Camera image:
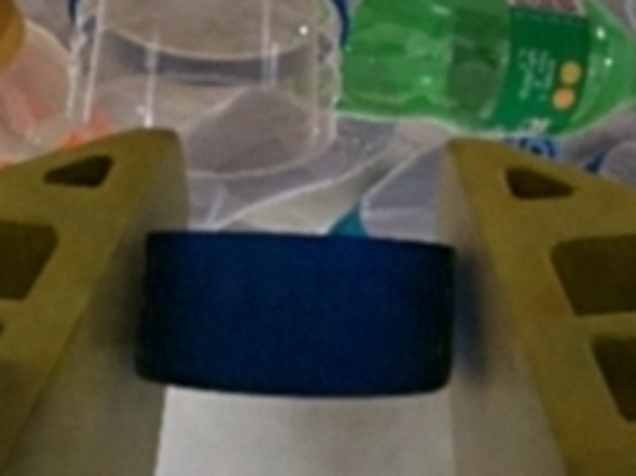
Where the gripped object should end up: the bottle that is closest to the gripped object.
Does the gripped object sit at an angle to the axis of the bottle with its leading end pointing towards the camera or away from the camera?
Towards
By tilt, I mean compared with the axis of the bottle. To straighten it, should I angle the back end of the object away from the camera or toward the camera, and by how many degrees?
Toward the camera, 11 degrees
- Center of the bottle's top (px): [200, 133]
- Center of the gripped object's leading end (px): [294, 247]
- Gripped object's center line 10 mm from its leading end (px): [289, 359]
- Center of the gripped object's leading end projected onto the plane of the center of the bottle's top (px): [298, 134]
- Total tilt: 11°
